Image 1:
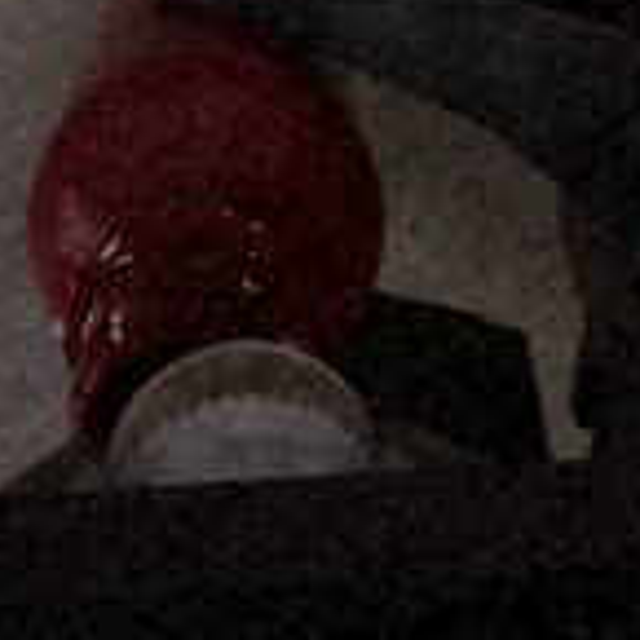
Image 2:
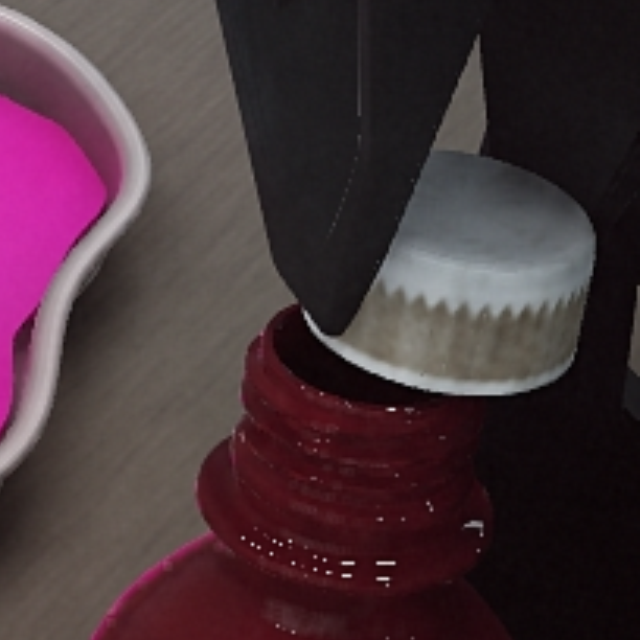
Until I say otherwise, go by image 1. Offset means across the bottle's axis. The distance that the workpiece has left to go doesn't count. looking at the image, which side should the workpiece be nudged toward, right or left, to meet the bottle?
left
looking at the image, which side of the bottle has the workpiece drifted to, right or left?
right
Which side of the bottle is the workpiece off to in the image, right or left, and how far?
Right, 7 mm
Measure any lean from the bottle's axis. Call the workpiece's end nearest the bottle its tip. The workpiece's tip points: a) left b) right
a
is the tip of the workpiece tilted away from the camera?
yes
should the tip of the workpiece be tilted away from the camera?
no
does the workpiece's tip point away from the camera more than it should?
yes
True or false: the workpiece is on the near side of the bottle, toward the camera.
False
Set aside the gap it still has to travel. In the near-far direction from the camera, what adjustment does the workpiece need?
Move it nearer the camera.
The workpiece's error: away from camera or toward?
Away from the camera.
